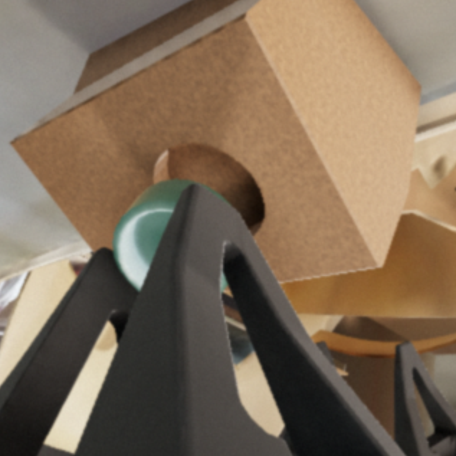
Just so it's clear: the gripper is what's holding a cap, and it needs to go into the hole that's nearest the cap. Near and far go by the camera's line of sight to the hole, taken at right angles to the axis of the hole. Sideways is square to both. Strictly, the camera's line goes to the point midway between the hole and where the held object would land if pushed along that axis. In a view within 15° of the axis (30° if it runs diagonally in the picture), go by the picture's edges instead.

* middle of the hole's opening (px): (207, 197)
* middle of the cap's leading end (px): (185, 232)
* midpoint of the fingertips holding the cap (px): (163, 230)
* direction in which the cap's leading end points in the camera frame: [0.24, -0.48, 0.84]
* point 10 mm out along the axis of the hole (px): (188, 221)
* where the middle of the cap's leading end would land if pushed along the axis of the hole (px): (201, 211)

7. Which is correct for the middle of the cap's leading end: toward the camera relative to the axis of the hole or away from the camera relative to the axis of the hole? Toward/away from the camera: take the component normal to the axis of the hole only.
away

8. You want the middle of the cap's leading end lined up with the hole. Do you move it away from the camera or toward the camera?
toward

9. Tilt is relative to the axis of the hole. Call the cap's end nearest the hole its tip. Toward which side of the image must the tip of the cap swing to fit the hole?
Right

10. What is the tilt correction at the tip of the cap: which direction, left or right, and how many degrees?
Right, 4°

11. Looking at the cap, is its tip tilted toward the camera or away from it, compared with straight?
away

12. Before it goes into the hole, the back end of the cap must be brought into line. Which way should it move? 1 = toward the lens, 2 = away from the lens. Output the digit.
2
